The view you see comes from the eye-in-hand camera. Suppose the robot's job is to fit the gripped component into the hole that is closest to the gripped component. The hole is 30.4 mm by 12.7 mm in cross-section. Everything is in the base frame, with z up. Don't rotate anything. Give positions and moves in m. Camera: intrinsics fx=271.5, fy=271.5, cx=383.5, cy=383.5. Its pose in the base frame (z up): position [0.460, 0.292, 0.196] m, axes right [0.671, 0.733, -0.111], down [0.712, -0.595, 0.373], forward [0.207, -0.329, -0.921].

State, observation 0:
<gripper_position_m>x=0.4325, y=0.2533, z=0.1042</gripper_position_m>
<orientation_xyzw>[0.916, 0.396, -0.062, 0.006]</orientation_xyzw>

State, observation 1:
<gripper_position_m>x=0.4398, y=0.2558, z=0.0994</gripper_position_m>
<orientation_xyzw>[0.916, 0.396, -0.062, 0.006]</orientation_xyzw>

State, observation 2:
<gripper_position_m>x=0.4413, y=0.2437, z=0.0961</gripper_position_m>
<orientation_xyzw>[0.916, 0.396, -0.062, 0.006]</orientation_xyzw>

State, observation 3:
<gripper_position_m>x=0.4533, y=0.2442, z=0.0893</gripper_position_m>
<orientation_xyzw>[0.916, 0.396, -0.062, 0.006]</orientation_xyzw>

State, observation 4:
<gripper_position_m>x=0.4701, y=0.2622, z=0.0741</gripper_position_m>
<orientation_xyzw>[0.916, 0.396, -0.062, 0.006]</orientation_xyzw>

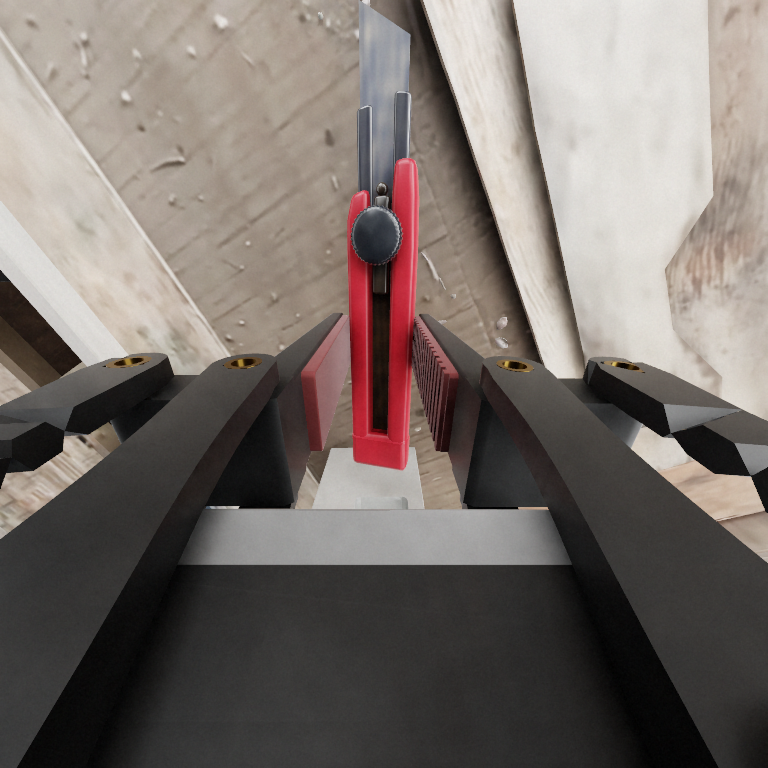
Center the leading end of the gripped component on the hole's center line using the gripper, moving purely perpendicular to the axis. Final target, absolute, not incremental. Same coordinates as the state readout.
x=0.4703, y=0.2624, z=0.0789
